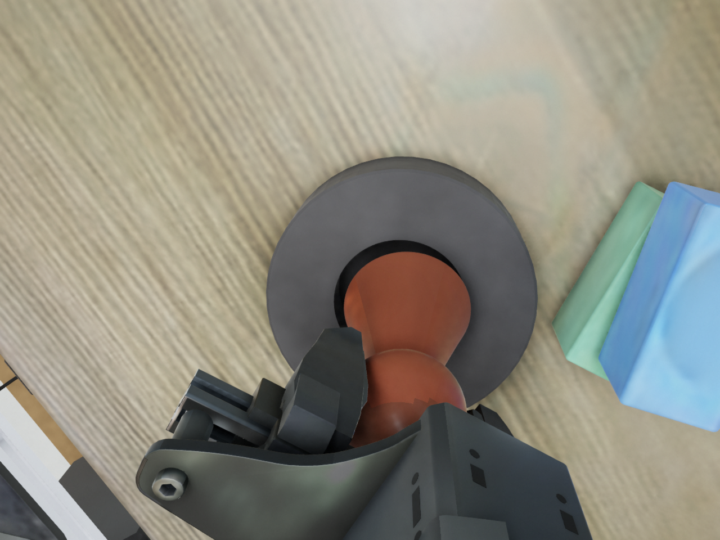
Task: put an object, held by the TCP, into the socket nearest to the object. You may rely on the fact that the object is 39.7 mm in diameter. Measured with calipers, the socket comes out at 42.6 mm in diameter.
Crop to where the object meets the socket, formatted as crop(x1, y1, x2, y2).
crop(250, 170, 520, 440)
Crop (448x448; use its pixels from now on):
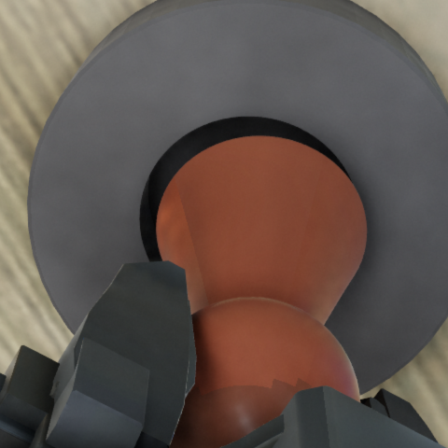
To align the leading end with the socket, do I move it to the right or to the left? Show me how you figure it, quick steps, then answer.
Leading end at (261, 228), socket at (249, 222)
Gap along the axis ≈ 4.2 mm
Pushed straight in, it lands at (261, 220)
Its miss has a component of 12.4 px to the right
Scale that way ≈ 5.18 px/mm
Offset = 12.4 / 5.18 = 2.4 mm
Final answer: Left
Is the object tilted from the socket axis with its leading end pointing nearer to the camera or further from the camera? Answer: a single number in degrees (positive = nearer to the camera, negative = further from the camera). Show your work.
If it were straight, the object would be seen about 21° from end-on
It's seen about 28° from end-on
Its tail end leans 28 - 21 = 7° further from the camera, so its leading end points nearer to the camera
Final answer: +7
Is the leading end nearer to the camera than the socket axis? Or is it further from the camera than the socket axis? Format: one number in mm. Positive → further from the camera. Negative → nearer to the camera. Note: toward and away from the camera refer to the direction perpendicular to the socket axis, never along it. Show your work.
Leading end at (261, 228), socket at (249, 222)
Gap along the axis ≈ 4.2 mm
Pushed straight in, it lands at (261, 220)
Its miss has a component of 2.2 px nearer to the camera
Scale that way ≈ 4.83 px/mm
Offset = 2.2 / 4.83 = 0.5 mm
Final answer: -0.5
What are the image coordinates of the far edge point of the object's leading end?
(254, 317)
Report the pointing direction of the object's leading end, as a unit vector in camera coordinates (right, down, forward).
[0.08, -0.42, 0.90]
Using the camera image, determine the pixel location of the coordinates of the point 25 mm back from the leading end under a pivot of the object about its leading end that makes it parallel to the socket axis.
(258, 281)
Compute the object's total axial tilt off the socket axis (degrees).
6
